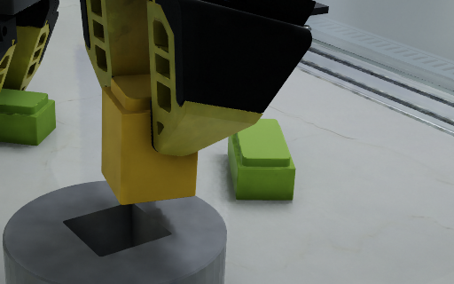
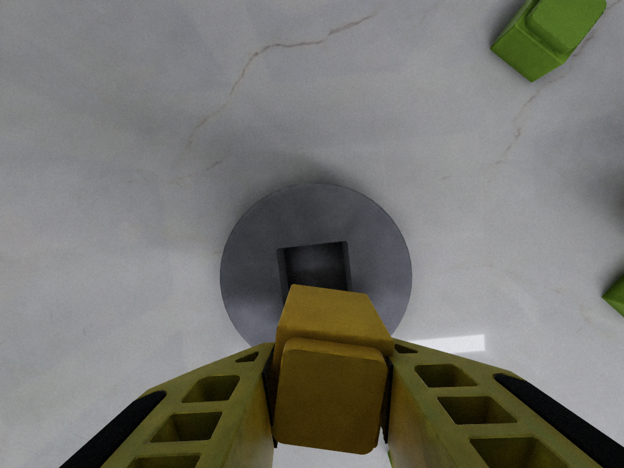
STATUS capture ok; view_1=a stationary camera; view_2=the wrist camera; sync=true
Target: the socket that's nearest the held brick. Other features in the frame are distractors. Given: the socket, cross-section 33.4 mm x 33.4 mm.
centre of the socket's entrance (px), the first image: (116, 227)
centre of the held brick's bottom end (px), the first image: (147, 183)
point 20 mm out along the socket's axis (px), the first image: (116, 184)
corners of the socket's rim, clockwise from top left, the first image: (61, 221), (131, 201), (173, 234), (100, 257)
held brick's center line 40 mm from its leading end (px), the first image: (150, 93)
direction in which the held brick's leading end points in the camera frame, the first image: [-0.07, 0.92, 0.39]
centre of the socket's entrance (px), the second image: (315, 279)
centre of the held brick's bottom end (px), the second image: (324, 325)
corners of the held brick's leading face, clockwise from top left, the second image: (291, 283), (368, 293), (356, 366), (282, 356)
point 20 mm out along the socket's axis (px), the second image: (315, 292)
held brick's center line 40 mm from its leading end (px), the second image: (328, 393)
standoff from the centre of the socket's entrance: 15.4 mm
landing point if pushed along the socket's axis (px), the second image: (323, 311)
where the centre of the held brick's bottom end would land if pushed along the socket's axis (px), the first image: (147, 216)
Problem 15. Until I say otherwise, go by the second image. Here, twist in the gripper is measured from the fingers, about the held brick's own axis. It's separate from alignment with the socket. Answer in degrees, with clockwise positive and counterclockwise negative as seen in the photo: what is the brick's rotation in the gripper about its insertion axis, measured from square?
+10.2°
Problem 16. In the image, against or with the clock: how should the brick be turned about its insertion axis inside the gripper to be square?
against the clock
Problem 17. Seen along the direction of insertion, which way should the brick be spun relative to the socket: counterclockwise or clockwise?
It should be spun counterclockwise.
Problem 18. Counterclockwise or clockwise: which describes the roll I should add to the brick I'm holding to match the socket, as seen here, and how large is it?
Counterclockwise, 14.1°.
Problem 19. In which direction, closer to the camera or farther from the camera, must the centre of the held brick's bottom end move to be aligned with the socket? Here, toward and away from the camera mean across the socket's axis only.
closer
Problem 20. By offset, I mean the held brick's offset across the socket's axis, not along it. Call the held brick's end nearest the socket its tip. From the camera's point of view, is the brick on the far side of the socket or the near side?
The far side
